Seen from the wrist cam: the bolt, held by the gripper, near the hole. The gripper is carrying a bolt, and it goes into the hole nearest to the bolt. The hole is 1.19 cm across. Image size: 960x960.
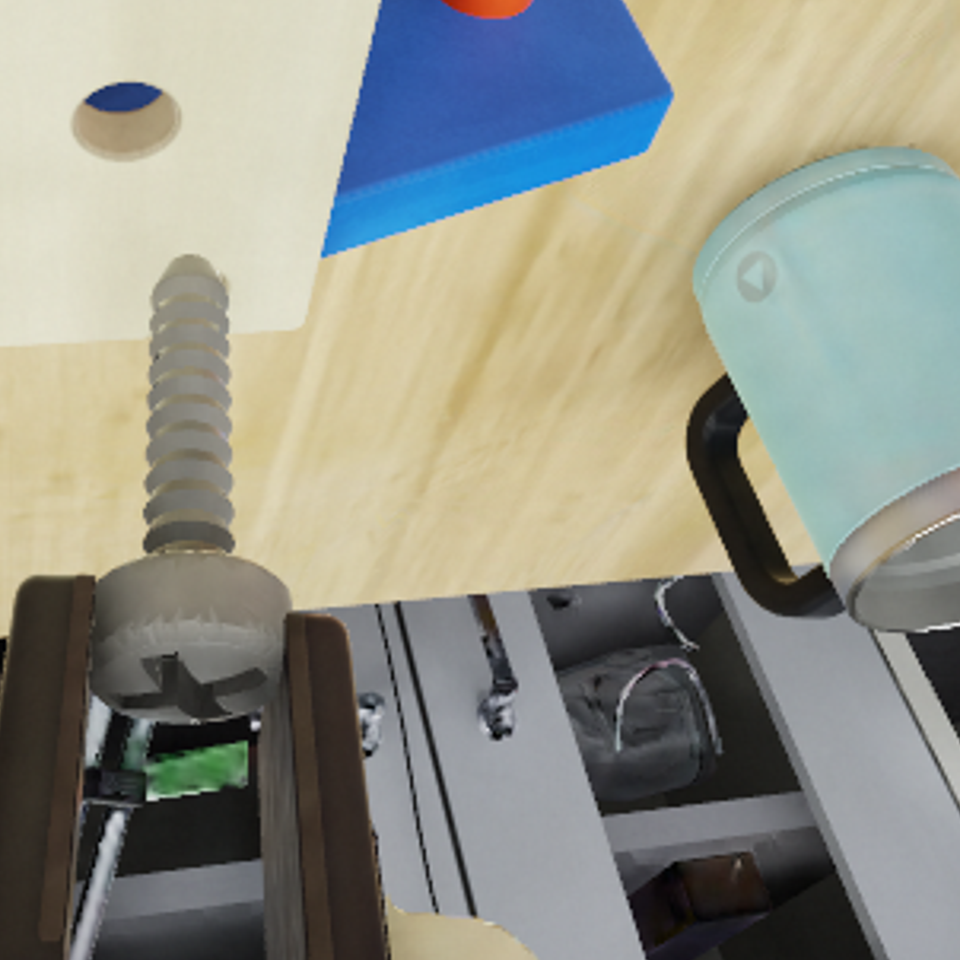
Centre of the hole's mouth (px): x=126, y=123
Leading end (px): x=189, y=270
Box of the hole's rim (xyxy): [75, 85, 177, 159]
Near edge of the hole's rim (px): x=120, y=85
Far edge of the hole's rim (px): x=132, y=159
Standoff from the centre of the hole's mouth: 15.5 mm
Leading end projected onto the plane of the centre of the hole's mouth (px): x=174, y=175
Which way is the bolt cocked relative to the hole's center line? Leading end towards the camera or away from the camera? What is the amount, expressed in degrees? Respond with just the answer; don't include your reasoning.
Away, 2 deg
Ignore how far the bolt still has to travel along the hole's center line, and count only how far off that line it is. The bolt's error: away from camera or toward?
Away from the camera.
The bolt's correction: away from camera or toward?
Toward the camera.
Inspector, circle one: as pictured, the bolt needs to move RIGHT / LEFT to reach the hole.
Left
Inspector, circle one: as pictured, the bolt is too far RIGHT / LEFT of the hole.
Right
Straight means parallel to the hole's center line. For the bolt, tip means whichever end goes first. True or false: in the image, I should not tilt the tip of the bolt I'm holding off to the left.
False
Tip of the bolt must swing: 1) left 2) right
1
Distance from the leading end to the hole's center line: 11.2 mm
